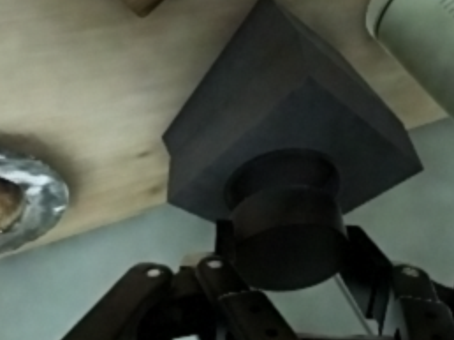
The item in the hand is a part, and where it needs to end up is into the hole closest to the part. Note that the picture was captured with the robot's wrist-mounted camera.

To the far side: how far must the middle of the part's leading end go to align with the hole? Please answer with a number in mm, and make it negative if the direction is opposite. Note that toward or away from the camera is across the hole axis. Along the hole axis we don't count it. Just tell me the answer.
0.8
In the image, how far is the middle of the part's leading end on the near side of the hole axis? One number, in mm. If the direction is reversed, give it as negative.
0.8
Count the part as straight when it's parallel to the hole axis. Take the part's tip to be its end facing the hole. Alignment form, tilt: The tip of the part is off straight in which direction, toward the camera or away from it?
The tip is off straight by 5° away from the camera.
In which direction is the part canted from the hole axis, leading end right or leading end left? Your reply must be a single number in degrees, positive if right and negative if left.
-1
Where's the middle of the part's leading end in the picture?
[283, 223]
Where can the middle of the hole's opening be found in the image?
[283, 191]
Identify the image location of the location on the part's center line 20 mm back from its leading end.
[290, 262]
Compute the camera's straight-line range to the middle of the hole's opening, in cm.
18.4 cm
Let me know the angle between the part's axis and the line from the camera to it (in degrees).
51°
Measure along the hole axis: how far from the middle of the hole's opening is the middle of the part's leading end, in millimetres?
18.3 mm
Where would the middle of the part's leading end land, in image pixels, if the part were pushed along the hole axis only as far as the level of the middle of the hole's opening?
[278, 191]
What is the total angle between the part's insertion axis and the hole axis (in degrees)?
5°
